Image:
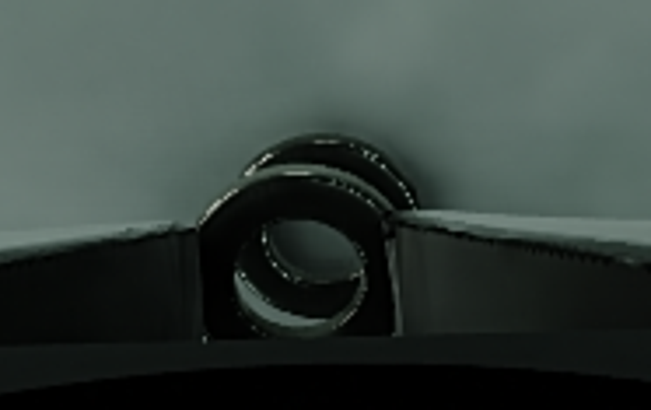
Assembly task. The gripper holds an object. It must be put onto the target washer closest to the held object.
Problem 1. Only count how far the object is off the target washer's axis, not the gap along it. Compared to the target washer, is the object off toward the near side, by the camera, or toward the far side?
Toward the near side, 3.4 mm.

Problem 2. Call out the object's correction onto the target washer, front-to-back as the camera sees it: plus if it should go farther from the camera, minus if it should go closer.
+3.4 mm

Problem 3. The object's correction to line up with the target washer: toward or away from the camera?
Away

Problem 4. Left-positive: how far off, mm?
2.0 mm
